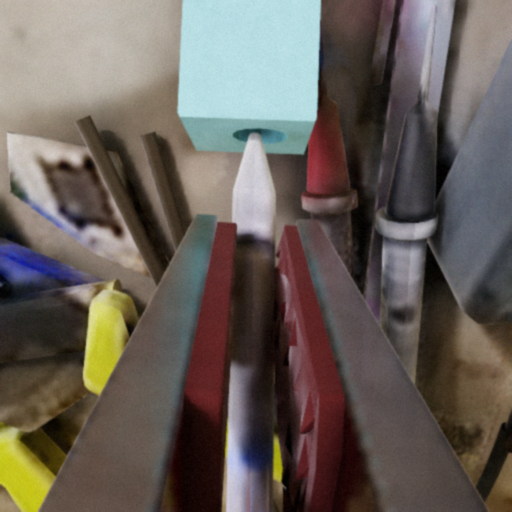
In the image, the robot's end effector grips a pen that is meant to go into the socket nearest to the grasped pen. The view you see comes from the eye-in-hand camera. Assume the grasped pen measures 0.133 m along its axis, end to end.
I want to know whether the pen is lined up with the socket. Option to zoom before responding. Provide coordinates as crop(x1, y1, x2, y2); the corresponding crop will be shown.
crop(110, 50, 360, 300)
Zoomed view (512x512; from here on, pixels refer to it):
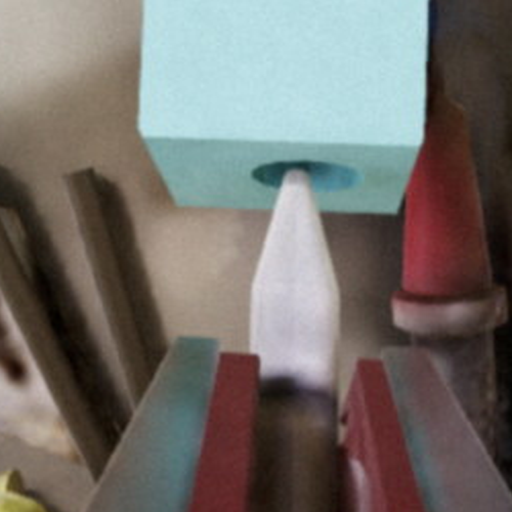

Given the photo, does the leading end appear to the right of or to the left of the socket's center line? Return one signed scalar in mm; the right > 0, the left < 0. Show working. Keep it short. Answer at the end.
Leading end at [297, 170], socket at [307, 177]
Gap along the axis ≈ 0.4 mm
Pushed straight in, it lands at [297, 166]
Its miss has a component of 10.5 px to the left
Scale that way ≈ 11.73 px/mm
Offset = 10.5 / 11.73 = 0.9 mm
Answer: -0.9

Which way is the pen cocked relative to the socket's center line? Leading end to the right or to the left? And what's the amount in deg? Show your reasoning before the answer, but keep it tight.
Leading end at [297, 170]
20 mm back along its center line: [293, 407]
If it were straight, that would be at [288, 409]
The difference has a component of 5.3 px to the right
At about 12.18 px/mm, that's 5.3 / 12.18 = 0.4 mm
Its back end leans asin(0.4 / 20) = 1° that way, so its leading end points to the left
Answer: 1° left

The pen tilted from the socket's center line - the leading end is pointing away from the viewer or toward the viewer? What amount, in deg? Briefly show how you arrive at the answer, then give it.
If it were straight, the pen would be seen about 74° from end-on
It's seen about 69° from end-on
Its back end leans 74 - 69 = 5° toward the viewer, so its leading end points away from the viewer
Answer: 5° away

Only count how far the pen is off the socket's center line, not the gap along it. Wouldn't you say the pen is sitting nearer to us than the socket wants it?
Yes
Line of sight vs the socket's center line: 74°
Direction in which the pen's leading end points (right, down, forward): [0.02, -0.99, 0.13]
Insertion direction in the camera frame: [0.04, -1.00, 0.04]
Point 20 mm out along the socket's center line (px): [298, 406]
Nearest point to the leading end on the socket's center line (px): [307, 181]
